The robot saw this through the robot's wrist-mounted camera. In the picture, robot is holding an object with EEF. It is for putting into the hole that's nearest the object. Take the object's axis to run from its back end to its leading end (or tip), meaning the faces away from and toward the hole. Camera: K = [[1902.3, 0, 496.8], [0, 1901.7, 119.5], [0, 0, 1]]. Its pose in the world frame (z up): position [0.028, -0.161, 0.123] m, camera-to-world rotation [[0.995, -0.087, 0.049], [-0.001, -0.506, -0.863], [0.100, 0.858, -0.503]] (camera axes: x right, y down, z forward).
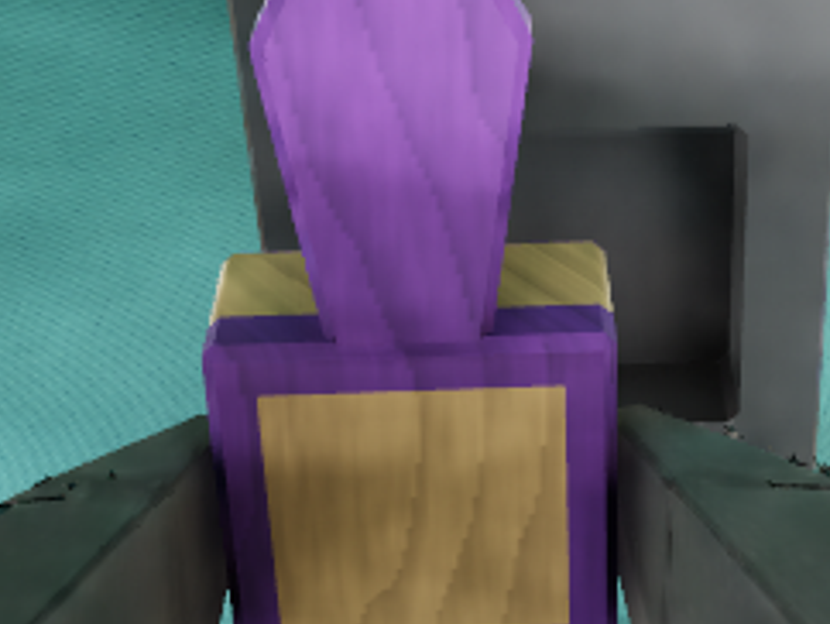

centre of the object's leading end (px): [422, 399]
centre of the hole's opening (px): [557, 287]
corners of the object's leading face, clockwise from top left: [221, 247], [604, 234], [606, 538], [255, 551]
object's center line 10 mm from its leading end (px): [420, 470]
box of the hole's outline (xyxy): [357, 124, 748, 434]
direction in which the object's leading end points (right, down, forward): [-0.02, -0.44, 0.90]
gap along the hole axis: 1.81 cm
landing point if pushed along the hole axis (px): [427, 272]
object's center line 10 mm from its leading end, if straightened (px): [419, 480]
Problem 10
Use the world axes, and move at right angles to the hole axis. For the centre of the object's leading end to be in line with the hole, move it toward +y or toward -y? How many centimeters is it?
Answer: -y, 0.17 cm
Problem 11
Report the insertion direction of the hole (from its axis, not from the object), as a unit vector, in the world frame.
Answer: [0.08, -0.46, -0.89]
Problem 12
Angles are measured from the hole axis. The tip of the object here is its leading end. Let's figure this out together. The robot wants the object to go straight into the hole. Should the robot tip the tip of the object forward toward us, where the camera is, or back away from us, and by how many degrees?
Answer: Forward toward us, 6 degrees.
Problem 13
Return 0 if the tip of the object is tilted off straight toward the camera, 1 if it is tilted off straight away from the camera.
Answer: 1
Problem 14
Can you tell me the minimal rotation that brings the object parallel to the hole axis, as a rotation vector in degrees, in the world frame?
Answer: [6, -1, 1]
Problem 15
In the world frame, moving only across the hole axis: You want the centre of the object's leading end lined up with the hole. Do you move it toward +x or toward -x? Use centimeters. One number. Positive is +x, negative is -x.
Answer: +1.21
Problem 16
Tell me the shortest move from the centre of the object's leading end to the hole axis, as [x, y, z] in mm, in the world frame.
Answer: [12.1, -1.7, 2.0]
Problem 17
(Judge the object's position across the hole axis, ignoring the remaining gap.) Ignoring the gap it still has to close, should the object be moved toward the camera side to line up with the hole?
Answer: No
